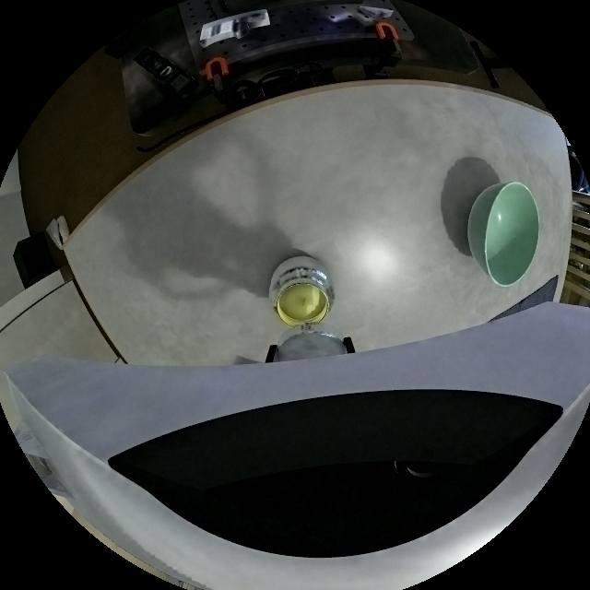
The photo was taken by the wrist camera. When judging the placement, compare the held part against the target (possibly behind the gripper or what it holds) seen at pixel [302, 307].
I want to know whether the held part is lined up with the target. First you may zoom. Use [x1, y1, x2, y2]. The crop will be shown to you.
[240, 230, 400, 390]
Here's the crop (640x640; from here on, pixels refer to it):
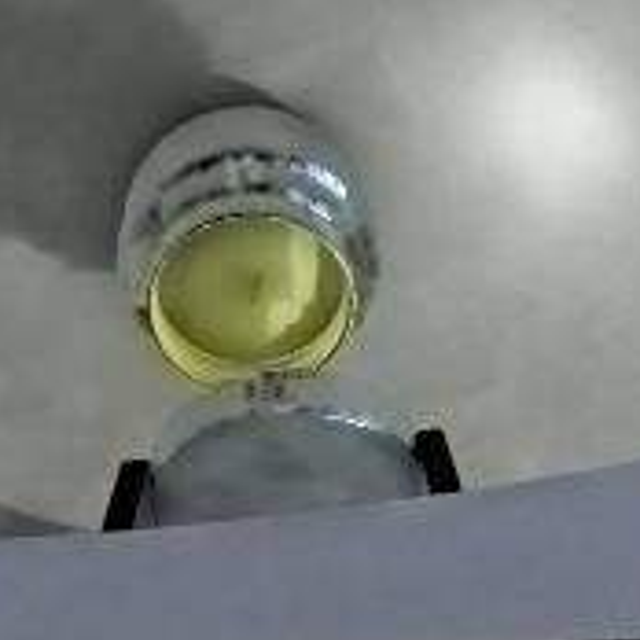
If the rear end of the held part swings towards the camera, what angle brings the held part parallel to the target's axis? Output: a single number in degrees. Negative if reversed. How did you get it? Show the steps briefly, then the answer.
If it were straight, the held part would be seen about 40° from end-on
It's seen about 51° from end-on
Its rear end leans 51 - 40 = 11° away from the camera, so its leading end points towards the camera
Answer: 11
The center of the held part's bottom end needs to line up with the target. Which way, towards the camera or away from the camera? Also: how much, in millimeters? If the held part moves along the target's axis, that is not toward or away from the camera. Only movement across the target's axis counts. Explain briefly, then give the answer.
Leading end at (286, 462), target at (251, 309)
Gap along the axis ≈ 47.7 mm
Pushed straight on, it lands at (277, 355)
Its miss has a component of 47.1 px away from the camera
Scale that way ≈ 3.06 px/mm
Offset = 47.1 / 3.06 = 15.4 mm
Answer: Towards, 15.4 mm
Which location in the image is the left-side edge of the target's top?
(146, 316)
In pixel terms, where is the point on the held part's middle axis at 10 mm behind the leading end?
(288, 495)
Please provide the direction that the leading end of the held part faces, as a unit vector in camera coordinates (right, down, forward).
[0.01, -0.61, 0.79]
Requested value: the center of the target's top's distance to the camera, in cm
23.8 cm
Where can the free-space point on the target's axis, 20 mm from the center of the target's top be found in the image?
(253, 348)
